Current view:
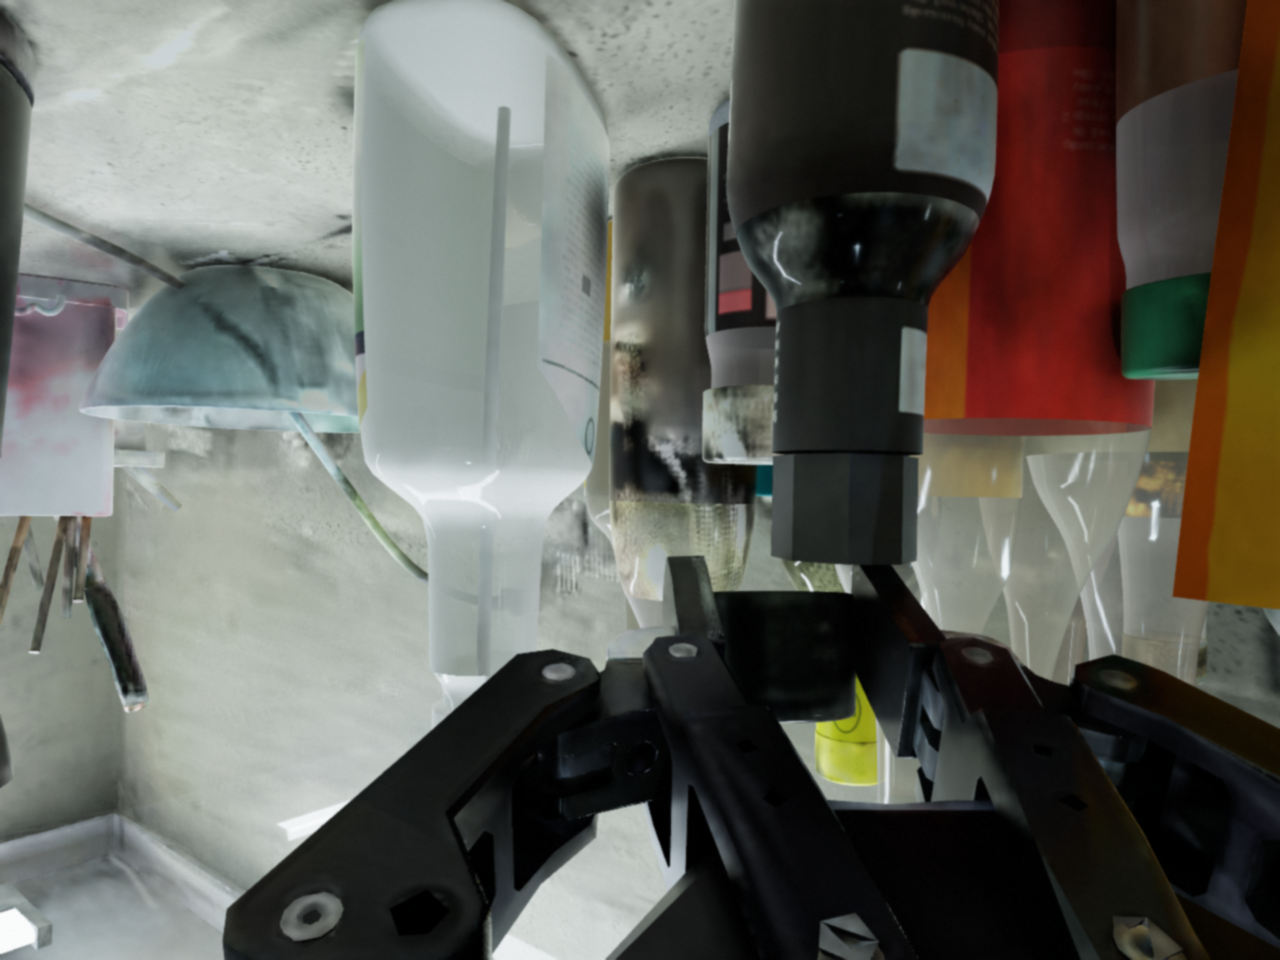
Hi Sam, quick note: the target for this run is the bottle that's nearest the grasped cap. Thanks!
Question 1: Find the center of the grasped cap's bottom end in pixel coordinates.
(771, 593)
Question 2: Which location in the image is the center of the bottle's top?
(842, 558)
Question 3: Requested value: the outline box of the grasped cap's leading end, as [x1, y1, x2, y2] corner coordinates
[691, 590, 853, 595]
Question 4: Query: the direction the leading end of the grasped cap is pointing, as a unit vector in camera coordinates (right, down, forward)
[0.00, -0.99, 0.17]
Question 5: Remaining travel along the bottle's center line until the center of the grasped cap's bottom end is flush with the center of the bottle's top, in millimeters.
7.8 mm
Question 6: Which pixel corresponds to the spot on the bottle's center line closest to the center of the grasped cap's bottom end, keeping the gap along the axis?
(841, 597)
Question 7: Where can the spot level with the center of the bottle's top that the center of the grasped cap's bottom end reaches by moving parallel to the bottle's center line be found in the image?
(772, 555)
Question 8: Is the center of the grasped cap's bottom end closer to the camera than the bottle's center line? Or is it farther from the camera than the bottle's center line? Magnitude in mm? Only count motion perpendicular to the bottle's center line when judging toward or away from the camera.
Hard to tell from this view: probably between 3.0 mm closer and 7.0 mm farther. I'd look again from closer, or from another side.
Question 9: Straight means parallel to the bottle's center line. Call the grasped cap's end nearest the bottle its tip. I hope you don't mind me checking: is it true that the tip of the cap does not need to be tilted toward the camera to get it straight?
No
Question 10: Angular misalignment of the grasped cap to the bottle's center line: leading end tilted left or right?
Left
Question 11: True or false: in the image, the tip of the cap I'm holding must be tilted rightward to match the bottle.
True
